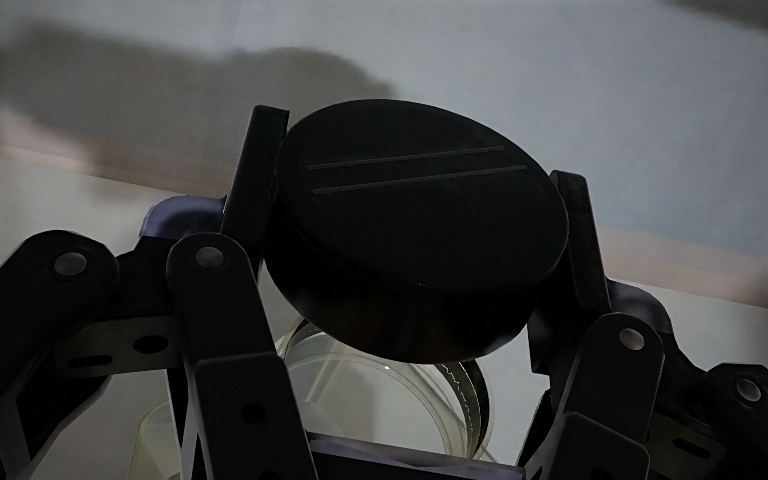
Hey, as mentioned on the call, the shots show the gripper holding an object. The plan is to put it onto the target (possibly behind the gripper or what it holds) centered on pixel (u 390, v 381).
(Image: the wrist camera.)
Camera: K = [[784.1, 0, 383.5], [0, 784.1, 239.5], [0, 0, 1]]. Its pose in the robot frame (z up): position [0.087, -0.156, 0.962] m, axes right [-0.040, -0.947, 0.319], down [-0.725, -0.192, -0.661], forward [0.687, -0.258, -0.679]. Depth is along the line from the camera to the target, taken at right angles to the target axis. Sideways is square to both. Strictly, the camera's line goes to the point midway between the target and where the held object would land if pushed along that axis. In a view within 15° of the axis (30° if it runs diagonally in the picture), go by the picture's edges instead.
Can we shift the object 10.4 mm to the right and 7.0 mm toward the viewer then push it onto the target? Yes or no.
No. Swing the object's top 7° to the right and 2° toward the viewer, pivoting on its leading end. Then make that move, and guide it straight on.

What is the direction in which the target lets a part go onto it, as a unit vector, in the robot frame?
[0.00, 0.00, -1.00]

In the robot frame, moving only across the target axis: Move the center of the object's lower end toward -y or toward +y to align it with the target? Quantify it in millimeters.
-y, 6.3 mm

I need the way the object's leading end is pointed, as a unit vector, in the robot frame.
[-0.09, -0.09, -0.99]
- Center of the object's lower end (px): (401, 256)
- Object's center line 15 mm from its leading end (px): (420, 198)
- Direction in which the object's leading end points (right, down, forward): [-0.23, 0.74, 0.64]
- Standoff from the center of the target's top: 26.7 mm
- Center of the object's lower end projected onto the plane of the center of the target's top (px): (360, 335)
